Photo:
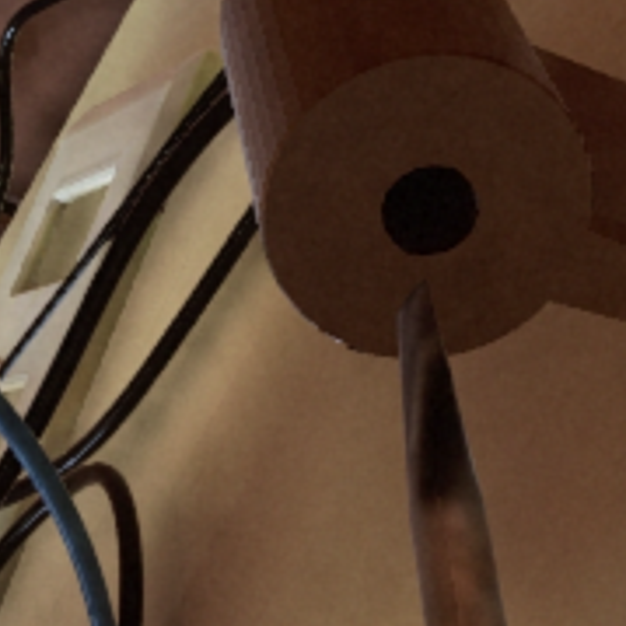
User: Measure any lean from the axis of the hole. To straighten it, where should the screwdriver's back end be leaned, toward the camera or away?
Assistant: It should be leaned toward the camera.
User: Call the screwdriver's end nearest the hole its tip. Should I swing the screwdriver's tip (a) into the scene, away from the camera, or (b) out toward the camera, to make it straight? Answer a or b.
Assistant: a
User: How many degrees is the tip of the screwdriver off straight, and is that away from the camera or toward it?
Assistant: 15°, toward the camera
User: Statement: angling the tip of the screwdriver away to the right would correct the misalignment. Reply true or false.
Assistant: false
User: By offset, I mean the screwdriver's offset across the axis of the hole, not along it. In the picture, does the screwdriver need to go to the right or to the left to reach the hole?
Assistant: It needs to go to the right.
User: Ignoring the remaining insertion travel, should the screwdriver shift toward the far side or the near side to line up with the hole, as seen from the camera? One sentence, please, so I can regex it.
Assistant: It should shift toward the far side.
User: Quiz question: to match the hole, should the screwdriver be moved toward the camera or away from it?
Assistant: Away from it
